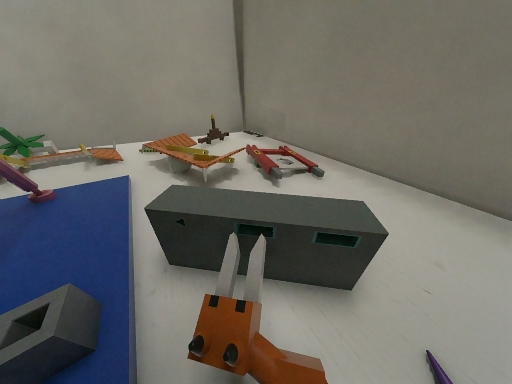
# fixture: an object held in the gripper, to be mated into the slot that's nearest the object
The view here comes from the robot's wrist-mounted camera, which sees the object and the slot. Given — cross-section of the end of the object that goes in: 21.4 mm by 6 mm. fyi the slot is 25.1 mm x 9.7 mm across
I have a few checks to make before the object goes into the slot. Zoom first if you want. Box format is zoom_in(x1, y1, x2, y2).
zoom_in(140, 164, 360, 384)
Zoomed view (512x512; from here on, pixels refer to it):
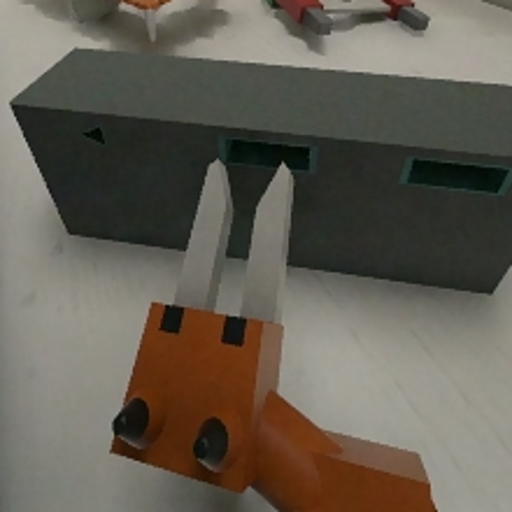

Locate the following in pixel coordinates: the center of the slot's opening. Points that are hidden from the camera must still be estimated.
[266, 155]

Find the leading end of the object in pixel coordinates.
[252, 164]

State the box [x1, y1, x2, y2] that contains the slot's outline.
[224, 138, 310, 171]

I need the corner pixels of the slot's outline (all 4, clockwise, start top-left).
[224, 138], [310, 147], [308, 171], [226, 161]

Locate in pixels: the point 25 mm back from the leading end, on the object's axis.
[233, 276]

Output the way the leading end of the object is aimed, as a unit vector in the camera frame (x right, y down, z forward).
[0.14, -0.81, 0.57]

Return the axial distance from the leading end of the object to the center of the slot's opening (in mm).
12

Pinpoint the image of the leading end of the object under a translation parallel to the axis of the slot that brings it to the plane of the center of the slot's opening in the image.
[259, 134]

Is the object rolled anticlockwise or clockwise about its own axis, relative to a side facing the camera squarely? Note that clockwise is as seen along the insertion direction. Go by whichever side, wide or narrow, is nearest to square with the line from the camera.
anticlockwise

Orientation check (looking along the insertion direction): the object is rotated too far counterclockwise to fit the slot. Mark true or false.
True

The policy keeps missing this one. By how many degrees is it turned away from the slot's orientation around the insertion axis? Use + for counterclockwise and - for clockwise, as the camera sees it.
11.2°

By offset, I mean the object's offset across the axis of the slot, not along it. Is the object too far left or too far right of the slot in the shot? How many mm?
Left, 3 mm

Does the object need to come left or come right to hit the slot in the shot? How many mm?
Right, 3 mm

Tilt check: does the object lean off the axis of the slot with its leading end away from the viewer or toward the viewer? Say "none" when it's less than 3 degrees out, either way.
toward

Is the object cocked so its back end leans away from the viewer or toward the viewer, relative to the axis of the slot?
away

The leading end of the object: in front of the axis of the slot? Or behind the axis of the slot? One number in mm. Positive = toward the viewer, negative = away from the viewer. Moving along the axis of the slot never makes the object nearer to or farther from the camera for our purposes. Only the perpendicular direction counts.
+8

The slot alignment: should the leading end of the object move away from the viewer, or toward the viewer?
away
